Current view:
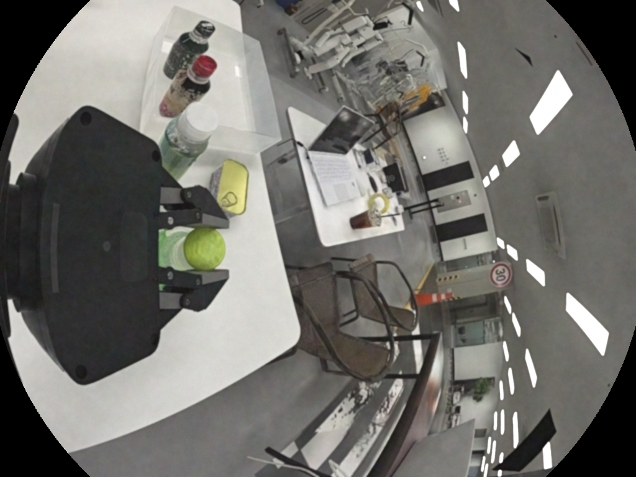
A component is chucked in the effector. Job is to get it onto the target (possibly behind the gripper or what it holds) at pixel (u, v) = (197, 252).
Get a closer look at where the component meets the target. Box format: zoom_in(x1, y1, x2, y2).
zoom_in(160, 190, 260, 290)
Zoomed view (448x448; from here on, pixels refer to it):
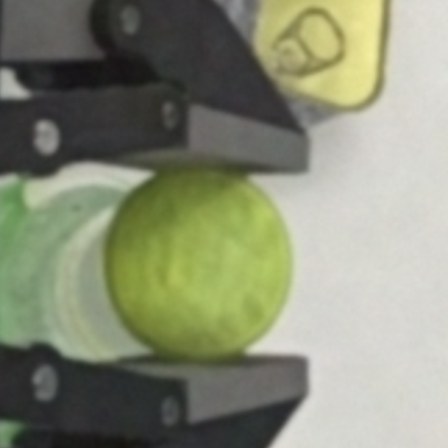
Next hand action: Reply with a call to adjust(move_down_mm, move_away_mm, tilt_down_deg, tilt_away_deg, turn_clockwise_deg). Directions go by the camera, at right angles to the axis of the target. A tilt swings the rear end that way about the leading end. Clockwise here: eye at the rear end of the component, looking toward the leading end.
adjust(0.4, 0.2, -2, 20, 0)
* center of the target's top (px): (166, 278)
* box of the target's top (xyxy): [95, 202, 230, 354]
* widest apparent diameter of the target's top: 155 px
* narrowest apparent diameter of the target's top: 133 px
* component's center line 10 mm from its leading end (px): (199, 262)
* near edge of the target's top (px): (102, 307)
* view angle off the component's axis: 7 degrees
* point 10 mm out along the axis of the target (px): (189, 267)
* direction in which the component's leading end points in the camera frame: [-0.59, 0.06, 0.81]
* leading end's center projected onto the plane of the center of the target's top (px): (164, 276)
